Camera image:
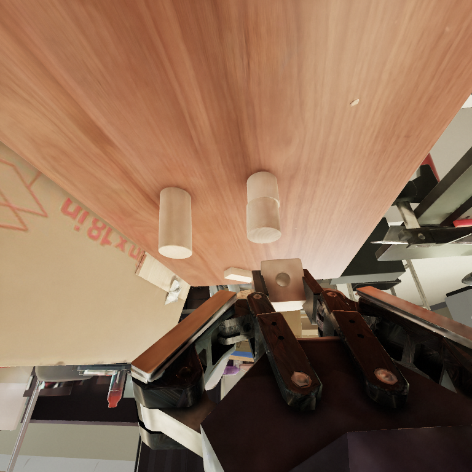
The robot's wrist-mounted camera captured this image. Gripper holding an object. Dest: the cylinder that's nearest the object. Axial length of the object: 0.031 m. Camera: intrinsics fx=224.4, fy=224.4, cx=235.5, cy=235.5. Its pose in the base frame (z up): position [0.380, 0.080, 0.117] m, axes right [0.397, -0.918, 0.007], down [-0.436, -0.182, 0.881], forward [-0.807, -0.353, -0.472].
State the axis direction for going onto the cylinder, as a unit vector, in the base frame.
[0.00, 0.00, -1.00]
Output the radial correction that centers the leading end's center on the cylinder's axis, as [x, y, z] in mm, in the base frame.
[-6.1, 7.8, 0.0]
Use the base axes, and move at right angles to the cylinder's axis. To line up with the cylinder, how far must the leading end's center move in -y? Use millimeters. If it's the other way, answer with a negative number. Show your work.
Move right ≈ -9.9 mm, along [0.55, -0.84, 0.00]
Move away from the camera ≈ 0.8 mm, along [-0.84, -0.55, 0.00]
y: -9.9 × -0.84 + 0.8 × -0.55 = 7.9 mm
=> -7.9
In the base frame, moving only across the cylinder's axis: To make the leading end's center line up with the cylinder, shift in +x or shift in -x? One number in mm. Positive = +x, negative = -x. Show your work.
Move right ≈ -9.9 mm, along [0.55, -0.84, 0.00]
Move away from the camera ≈ 0.8 mm, along [-0.84, -0.55, 0.00]
x: -9.9 × 0.55 + 0.8 × -0.84 = -6.1 mm
=> -6.1
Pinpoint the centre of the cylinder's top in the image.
(264, 236)
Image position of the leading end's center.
(279, 266)
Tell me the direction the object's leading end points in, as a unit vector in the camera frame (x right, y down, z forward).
[-0.02, -0.86, 0.51]
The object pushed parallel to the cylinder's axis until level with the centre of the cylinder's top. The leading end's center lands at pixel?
(275, 234)
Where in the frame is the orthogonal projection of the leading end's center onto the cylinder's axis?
(266, 267)
